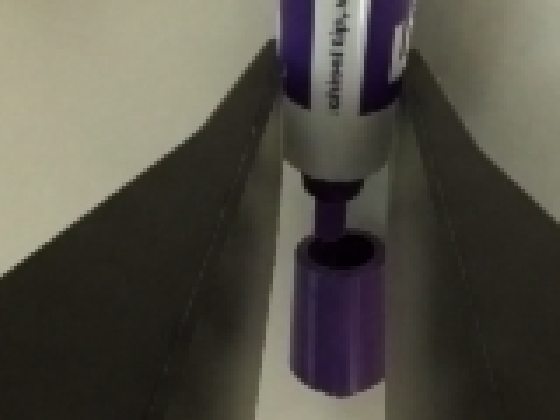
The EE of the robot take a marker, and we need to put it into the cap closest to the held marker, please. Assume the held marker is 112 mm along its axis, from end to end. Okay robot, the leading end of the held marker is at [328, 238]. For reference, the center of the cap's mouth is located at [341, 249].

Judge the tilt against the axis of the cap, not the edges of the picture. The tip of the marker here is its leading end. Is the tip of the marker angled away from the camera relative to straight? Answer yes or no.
yes
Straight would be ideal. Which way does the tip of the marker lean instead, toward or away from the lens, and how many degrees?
Away from the lens, 14°
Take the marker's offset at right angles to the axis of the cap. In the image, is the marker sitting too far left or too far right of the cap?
Left
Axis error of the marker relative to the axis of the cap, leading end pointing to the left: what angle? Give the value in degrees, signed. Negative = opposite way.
3
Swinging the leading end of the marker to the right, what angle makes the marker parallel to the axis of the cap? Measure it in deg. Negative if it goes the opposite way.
3
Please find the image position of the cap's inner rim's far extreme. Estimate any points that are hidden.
[341, 232]
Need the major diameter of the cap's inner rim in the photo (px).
68
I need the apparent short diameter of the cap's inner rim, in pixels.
36
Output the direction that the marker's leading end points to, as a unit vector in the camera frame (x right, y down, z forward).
[-0.07, 0.72, 0.69]
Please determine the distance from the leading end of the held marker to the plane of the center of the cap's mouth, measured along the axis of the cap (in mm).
3.4
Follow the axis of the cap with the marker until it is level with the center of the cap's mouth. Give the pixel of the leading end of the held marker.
[328, 256]
